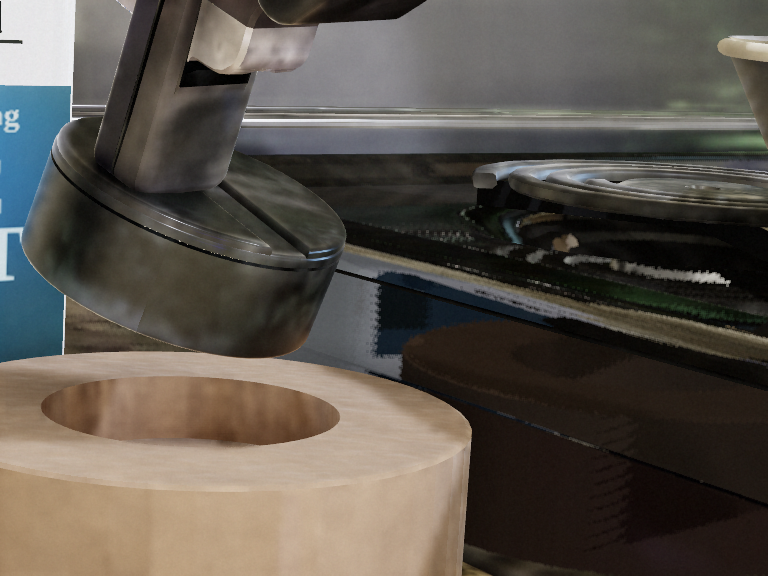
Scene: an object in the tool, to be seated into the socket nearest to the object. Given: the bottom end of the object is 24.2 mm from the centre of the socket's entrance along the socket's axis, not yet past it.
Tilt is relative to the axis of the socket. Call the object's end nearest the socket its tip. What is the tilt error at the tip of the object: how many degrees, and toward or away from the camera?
11° away from the camera
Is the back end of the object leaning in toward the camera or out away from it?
toward
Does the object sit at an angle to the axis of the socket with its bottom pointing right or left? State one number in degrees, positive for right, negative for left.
-17
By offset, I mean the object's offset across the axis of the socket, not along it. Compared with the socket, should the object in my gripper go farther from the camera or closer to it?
It should go farther from the camera.
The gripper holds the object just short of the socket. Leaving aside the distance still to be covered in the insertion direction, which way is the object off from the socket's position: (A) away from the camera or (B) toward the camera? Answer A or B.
B
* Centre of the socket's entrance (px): (192, 409)
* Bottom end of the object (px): (166, 285)
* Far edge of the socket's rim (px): (192, 376)
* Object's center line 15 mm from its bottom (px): (193, 212)
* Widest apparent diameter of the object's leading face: 303 px
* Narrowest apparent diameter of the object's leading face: 103 px
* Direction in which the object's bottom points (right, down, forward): [-0.37, 0.88, 0.30]
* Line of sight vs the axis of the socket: 76 degrees
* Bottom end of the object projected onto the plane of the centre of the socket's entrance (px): (160, 414)
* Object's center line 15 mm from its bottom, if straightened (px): (169, 204)
